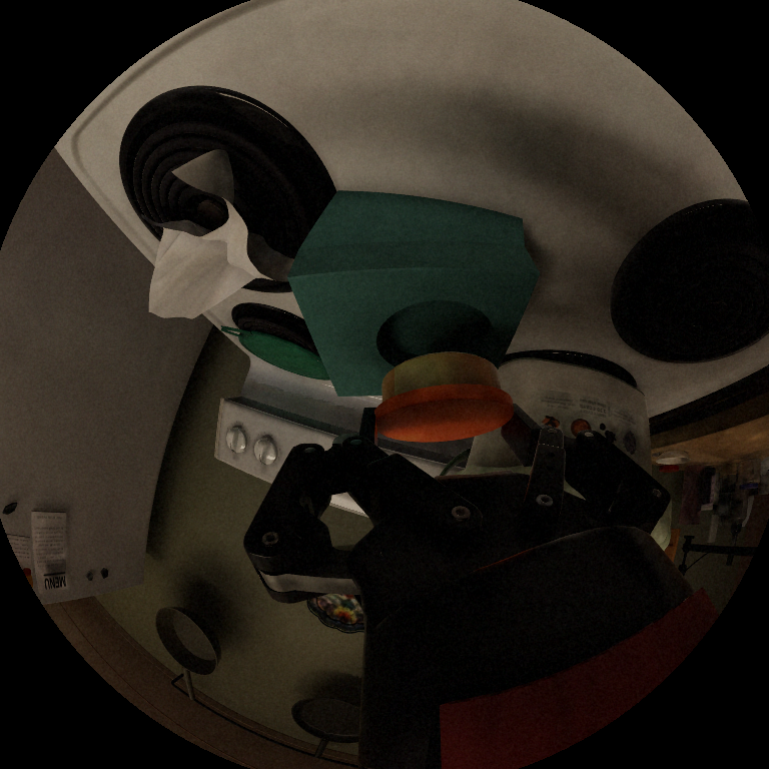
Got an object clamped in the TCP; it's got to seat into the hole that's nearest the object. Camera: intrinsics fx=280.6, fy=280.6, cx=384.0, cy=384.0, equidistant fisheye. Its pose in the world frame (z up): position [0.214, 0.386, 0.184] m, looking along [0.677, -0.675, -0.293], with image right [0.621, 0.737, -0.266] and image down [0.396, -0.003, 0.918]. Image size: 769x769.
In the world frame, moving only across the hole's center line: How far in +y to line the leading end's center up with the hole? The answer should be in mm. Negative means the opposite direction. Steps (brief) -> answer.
Move right ≈ -0.3 mm, along [0.44, 0.85, -0.29]
Move away from the camera ≈ -10.0 mm, along [0.90, -0.41, 0.14]
y: -0.3 × 0.85 + -10.0 × -0.41 = 3.8 mm
So: 3.8
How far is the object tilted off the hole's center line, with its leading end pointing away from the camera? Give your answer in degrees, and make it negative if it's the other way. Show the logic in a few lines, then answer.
If it were straight, the object would be seen about 60° from end-on
It's seen about 65° from end-on
Its back end leans 65 - 60 = 5° away from the camera, so its leading end points toward the camera
So: -5
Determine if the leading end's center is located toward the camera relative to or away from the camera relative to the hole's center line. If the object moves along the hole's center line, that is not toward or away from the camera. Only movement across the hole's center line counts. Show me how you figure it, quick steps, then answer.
Leading end at (440, 380), hole at (435, 343)
Gap along the axis ≈ 20.2 mm
Pushed straight in, it lands at (437, 353)
Its miss has a component of 9.7 px away from the camera
Scale that way ≈ 0.97 px/mm
Offset = 9.7 / 0.97 = 10.0 mm
So: away
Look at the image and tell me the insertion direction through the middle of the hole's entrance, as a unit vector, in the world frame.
[0.00, -0.32, -0.95]
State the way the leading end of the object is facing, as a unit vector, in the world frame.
[-0.08, -0.30, -0.95]
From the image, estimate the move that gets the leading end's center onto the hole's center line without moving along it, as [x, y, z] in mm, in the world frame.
[-9.1, 3.9, -1.3]
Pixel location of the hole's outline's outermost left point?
(377, 350)
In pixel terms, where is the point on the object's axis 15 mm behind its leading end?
(442, 404)
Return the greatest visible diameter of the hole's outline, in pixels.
118
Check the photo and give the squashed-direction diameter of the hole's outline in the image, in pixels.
74
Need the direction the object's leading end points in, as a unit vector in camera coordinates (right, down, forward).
[-0.01, -0.90, 0.43]
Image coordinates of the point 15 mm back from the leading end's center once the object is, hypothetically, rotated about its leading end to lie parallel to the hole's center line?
(442, 403)
